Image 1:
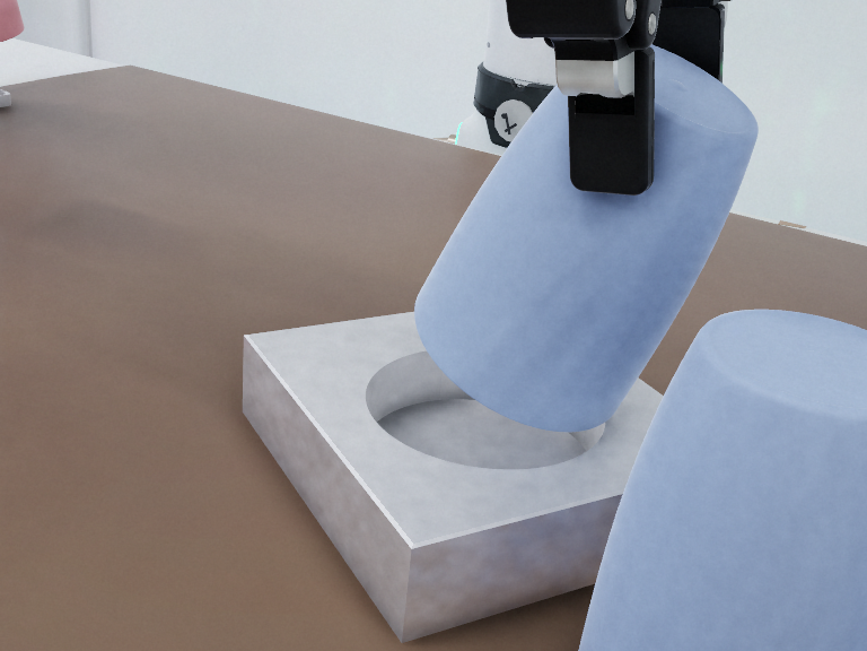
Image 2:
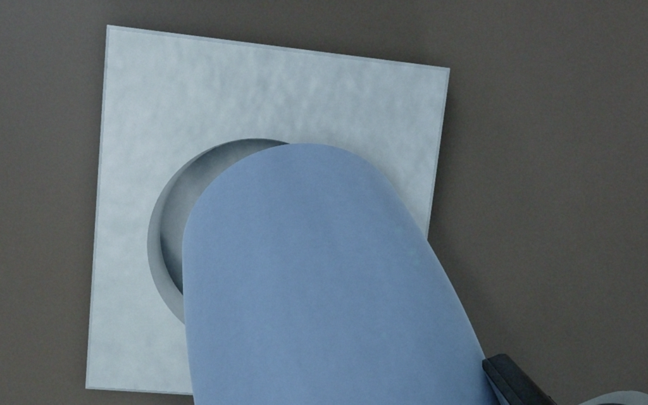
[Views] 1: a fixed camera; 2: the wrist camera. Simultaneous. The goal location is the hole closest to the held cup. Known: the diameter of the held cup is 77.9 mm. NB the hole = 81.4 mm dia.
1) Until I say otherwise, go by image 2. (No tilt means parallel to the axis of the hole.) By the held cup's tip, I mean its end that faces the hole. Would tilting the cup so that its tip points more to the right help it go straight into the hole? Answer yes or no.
yes

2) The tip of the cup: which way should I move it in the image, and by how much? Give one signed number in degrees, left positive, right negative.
-7°

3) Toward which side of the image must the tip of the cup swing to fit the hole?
Right

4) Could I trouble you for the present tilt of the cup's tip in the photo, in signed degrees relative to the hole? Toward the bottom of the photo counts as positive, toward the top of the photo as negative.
-20°

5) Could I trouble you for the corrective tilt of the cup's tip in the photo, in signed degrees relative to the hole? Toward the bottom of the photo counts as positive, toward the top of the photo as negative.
+20°

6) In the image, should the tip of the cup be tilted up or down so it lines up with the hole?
down

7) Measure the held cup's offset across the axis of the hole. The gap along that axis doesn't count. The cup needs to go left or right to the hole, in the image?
Left

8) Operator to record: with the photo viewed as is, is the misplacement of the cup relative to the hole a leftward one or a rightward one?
Rightward

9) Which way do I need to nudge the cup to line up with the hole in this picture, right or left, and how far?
Left, 14.5 mm

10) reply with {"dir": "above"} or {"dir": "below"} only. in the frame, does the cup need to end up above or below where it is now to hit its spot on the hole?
{"dir": "below"}

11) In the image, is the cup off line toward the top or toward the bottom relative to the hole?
Toward the top

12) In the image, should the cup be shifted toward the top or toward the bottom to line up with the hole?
Toward the bottom
